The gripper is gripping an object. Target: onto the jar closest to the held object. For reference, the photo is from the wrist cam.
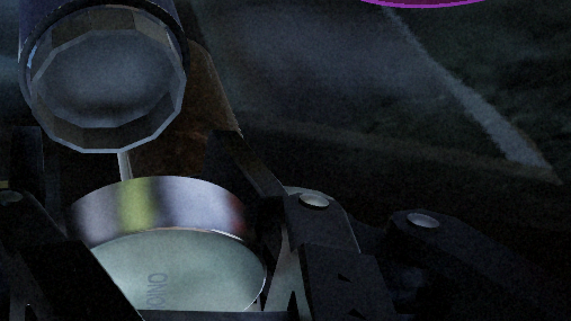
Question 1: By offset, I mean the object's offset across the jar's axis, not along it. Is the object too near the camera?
No
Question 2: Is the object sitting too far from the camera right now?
Yes
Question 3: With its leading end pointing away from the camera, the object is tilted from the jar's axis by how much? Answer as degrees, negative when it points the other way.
-5
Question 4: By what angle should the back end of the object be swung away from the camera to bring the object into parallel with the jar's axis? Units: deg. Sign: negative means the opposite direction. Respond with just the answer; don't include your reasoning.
-5
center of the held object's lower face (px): (147, 241)
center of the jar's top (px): (107, 96)
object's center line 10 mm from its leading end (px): (154, 281)
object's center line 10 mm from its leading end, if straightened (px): (154, 279)
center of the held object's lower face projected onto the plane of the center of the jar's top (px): (128, 139)
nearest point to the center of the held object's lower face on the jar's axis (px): (122, 198)
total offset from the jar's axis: 15.0 mm
